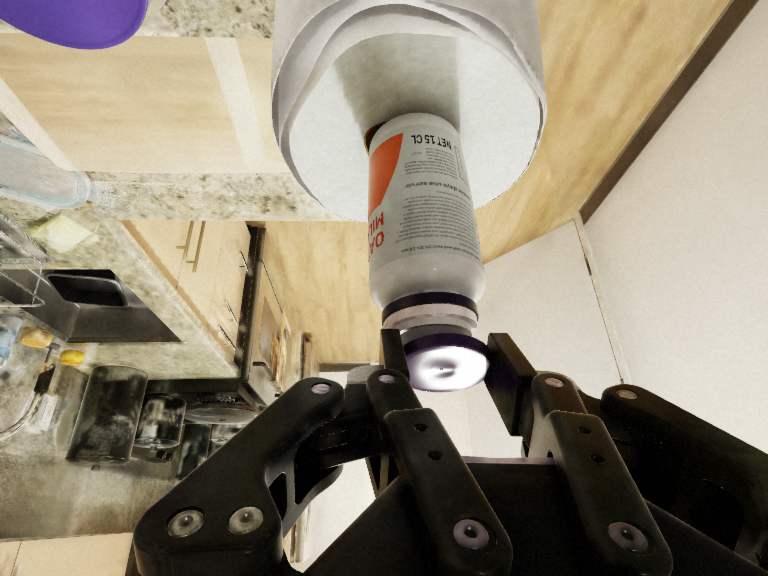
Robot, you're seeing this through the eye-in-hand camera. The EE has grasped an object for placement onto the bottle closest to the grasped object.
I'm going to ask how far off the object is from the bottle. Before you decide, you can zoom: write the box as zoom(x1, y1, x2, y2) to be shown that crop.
zoom(340, 260, 510, 430)
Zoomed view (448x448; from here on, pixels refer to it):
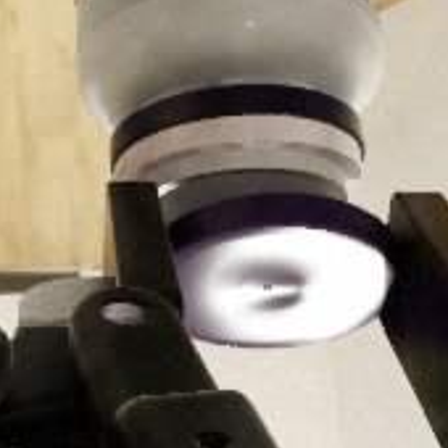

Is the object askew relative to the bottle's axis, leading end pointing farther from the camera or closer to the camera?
Farther

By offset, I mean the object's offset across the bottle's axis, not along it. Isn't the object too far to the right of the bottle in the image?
Yes

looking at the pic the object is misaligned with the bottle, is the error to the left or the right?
to the right

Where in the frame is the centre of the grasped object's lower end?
[269, 262]

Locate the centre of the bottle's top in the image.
[241, 209]

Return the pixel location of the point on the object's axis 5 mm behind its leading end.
[272, 292]

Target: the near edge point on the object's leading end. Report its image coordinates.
[264, 192]

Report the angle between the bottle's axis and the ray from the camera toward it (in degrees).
69

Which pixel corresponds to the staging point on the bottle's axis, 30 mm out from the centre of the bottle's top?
[259, 412]

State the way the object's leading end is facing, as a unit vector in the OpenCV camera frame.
[0.00, -0.77, 0.64]

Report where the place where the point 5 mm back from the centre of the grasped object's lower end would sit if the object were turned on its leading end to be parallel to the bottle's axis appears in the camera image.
[272, 295]

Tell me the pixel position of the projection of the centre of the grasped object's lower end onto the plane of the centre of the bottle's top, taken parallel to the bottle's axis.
[264, 212]
